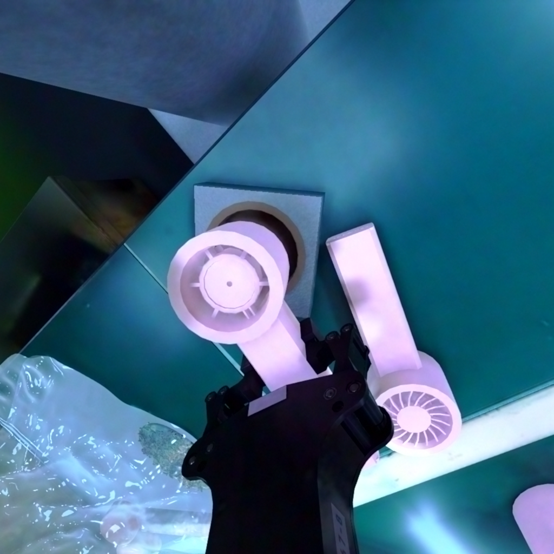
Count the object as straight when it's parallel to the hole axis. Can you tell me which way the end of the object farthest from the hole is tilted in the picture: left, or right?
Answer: Right

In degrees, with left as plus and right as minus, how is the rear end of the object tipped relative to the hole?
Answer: -5.2°

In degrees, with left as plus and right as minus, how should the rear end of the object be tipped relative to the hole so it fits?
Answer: +5.2°

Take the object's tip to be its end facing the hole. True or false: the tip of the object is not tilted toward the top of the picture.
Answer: True

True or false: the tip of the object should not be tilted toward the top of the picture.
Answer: False
